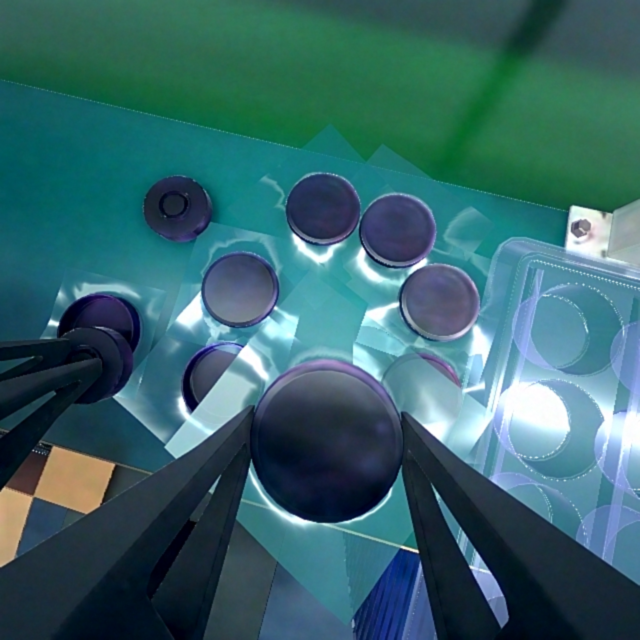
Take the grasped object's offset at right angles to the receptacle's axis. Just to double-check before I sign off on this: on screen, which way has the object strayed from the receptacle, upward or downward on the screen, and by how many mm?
Downward, 24.9 mm
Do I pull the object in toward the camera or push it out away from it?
Push it out away from the camera, 11.8 mm.
